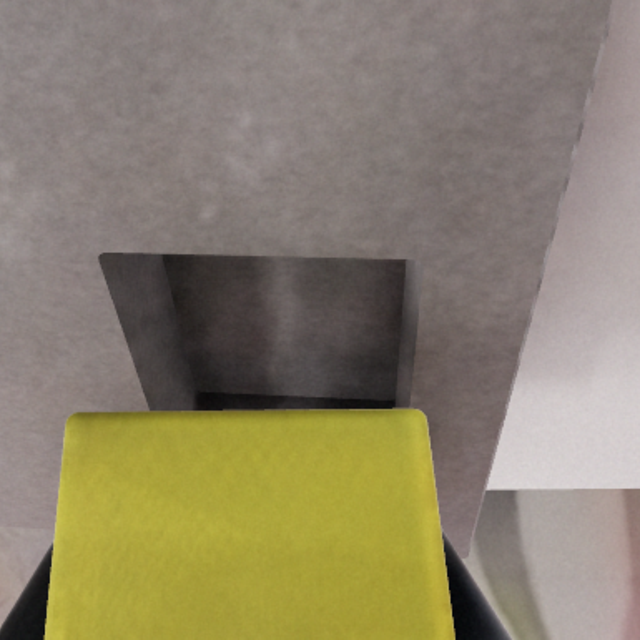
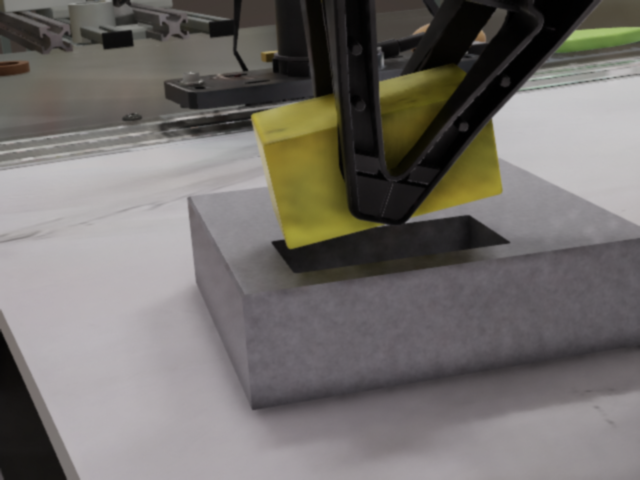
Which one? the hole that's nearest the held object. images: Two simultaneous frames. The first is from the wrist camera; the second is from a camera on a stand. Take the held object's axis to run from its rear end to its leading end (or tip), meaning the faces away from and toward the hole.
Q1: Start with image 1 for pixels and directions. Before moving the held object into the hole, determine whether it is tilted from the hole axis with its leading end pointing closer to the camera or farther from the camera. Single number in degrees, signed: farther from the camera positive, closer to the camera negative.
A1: -9
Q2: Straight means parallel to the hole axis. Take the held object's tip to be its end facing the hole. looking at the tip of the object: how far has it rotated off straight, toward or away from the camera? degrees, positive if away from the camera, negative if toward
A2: -9°
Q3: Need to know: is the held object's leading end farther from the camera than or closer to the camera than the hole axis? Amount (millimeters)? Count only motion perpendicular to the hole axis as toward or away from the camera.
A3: closer, 0.1 mm
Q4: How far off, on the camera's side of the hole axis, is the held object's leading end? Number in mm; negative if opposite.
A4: 0.1
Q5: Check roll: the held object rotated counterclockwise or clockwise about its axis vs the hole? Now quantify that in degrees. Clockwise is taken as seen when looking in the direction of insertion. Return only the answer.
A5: clockwise, 5 deg
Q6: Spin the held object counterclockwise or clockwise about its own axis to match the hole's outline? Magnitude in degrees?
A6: counterclockwise, 5 deg
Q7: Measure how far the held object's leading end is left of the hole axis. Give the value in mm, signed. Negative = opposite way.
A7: 2.4
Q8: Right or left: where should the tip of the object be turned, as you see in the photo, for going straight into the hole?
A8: right
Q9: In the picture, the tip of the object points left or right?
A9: left
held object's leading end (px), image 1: (246, 493)
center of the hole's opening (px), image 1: (275, 408)
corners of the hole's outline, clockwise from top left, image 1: (95, 252), (424, 259), (398, 515), (180, 502)
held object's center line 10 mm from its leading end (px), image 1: (247, 594)
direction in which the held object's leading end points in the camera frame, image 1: [0.00, -0.83, 0.55]
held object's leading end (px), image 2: (384, 203)
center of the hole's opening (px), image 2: (387, 242)
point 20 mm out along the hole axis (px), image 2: (384, 169)
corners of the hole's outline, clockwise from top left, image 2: (270, 241), (469, 214), (511, 243), (294, 273)
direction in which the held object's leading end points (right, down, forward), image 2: [0.20, 0.89, 0.40]
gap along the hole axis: 10.3 mm
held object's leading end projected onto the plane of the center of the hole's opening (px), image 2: (386, 239)
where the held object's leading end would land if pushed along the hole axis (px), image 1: (254, 406)
